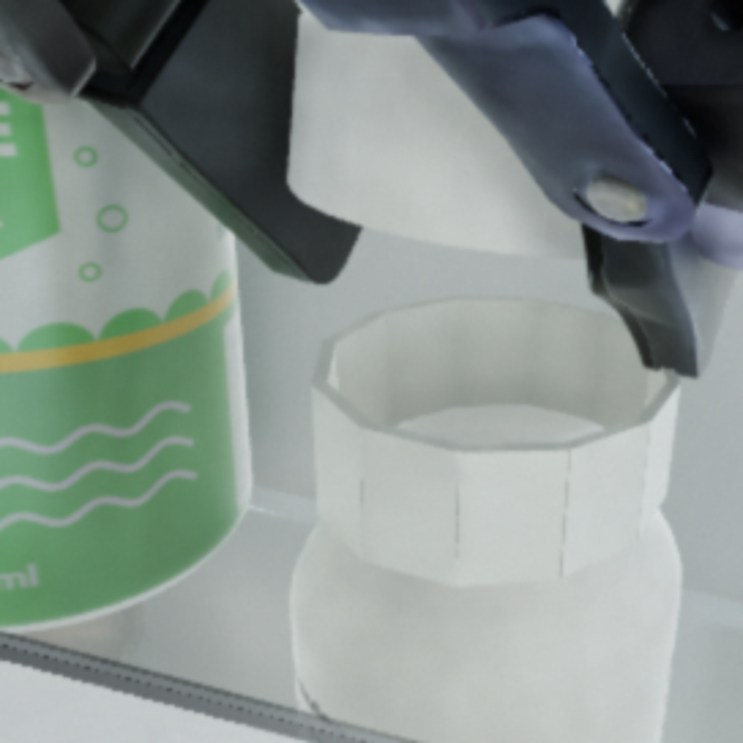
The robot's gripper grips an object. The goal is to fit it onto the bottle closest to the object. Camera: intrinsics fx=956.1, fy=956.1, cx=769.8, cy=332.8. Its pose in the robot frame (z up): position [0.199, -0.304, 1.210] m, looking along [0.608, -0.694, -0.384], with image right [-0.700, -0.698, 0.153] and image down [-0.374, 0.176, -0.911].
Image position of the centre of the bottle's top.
x=504, y=360

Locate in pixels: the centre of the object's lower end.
x=499, y=207

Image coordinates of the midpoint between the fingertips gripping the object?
x=526, y=260

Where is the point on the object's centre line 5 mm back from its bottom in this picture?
x=503, y=165

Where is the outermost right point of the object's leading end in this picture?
x=684, y=232

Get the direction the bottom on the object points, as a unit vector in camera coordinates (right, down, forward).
[-0.19, 0.94, 0.28]

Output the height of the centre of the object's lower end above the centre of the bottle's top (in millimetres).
12.6 mm

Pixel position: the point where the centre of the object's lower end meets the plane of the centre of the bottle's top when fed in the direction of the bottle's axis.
x=494, y=307

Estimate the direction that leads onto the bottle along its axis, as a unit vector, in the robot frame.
[0.00, 0.00, -1.00]

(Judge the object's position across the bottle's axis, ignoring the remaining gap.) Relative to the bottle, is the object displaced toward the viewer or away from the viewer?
Away from the viewer

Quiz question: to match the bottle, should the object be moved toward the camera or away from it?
Toward it

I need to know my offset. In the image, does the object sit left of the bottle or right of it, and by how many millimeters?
Left of it, 1.4 mm

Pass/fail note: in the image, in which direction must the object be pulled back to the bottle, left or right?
Right

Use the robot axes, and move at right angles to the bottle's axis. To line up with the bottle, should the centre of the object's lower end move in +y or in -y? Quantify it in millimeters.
+y, 6.6 mm

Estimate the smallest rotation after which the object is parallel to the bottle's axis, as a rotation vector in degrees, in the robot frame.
[-6, -3, 0]

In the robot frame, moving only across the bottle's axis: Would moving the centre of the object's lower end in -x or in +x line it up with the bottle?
-x

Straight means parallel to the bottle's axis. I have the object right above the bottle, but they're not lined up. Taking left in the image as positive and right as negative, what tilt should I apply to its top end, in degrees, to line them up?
3°

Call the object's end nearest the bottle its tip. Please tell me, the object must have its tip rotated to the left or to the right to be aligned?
To the right.

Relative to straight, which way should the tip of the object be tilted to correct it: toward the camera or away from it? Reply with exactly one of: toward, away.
away

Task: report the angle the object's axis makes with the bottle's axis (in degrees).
7°
